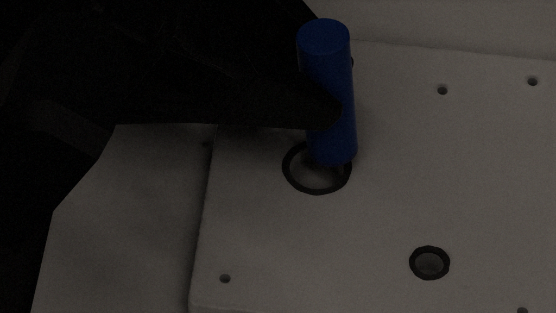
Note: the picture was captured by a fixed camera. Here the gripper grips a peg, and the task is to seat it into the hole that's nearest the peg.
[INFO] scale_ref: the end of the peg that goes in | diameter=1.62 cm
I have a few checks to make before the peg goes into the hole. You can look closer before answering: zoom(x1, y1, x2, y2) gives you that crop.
zoom(130, 0, 390, 260)
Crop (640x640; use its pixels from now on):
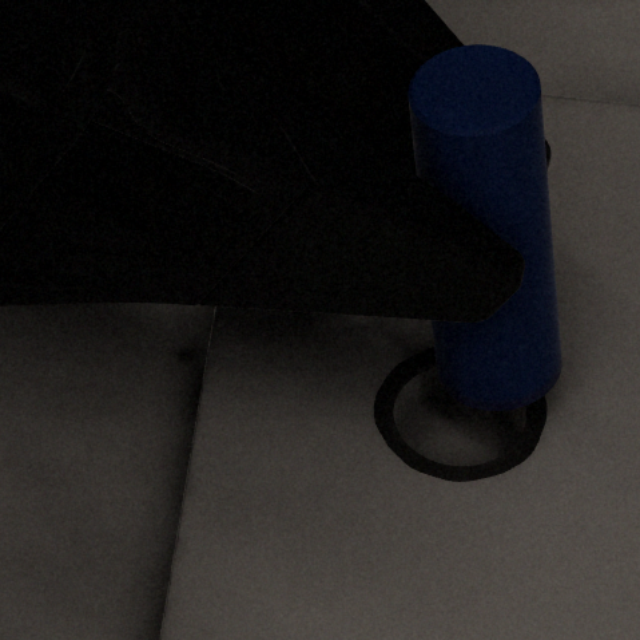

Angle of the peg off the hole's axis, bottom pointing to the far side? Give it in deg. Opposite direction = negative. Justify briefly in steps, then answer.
If it were straight, the peg would be seen about 38° from end-on
It's seen about 44° from end-on
Its top leans 44 - 38 = 6° to the far side, so its bottom points to the near side
So: -6

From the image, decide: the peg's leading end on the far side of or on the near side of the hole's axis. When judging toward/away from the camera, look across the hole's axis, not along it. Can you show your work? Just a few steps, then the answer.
Bottom at (499, 367), hole at (459, 412)
Gap along the axis ≈ 2.5 mm
Pushed straight in, it lands at (498, 379)
Its miss has a component of 36.1 px to the far side
Scale that way ≈ 6.17 px/mm
Offset = 36.1 / 6.17 = 5.9 mm
So: far side

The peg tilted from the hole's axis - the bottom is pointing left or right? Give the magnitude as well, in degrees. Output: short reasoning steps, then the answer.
Bottom at (499, 367)
30 mm back along its center line: (484, 201)
If it were straight, that would be at (513, 219)
The difference has a component of 30.6 px left
At about 8.06 px/mm, that's 30.6 / 8.06 = 3.8 mm
Its top leans asin(3.8 / 30) = 7° that way, so its bottom points right
So: right, 7°

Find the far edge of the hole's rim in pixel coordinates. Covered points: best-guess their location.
(464, 359)

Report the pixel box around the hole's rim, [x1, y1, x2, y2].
[394, 360, 525, 465]

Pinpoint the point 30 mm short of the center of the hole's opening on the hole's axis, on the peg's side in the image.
(472, 265)

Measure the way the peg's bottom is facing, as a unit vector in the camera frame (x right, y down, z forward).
[0.08, 0.69, 0.72]

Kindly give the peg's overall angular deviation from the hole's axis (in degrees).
9°
